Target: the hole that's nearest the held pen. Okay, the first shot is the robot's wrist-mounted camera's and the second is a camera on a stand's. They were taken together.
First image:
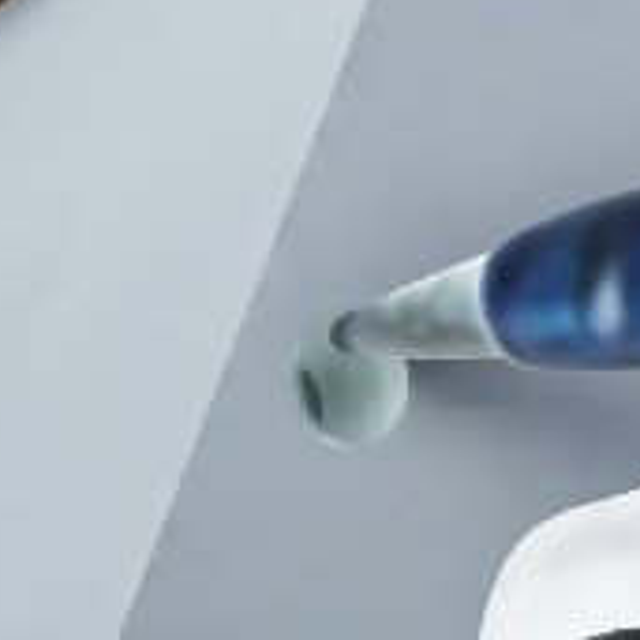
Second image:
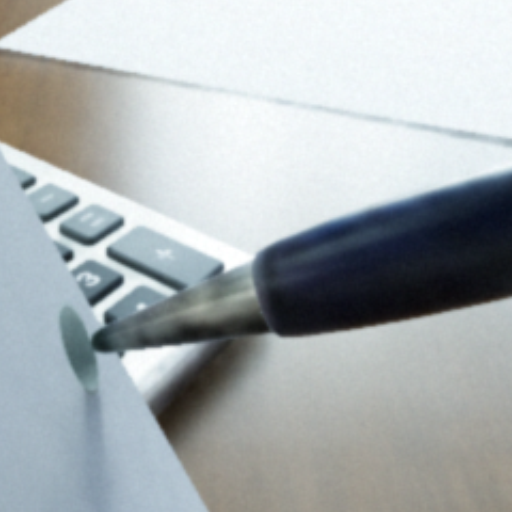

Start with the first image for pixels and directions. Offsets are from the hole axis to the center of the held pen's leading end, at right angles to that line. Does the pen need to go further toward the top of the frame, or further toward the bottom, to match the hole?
Further toward the bottom
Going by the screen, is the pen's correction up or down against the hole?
The correction is down on the screen.
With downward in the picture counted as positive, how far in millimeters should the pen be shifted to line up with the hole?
+2.8 mm
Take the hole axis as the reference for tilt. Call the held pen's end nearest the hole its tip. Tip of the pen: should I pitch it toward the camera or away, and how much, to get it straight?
Away, 6°
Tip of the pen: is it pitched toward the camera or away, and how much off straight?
Toward, 6°
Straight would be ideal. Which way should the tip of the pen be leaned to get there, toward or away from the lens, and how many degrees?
Away from the lens, 6°
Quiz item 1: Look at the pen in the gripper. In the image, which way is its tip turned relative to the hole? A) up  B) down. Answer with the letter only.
A
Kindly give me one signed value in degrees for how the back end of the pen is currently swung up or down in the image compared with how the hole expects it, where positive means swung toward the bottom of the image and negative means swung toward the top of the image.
+7°
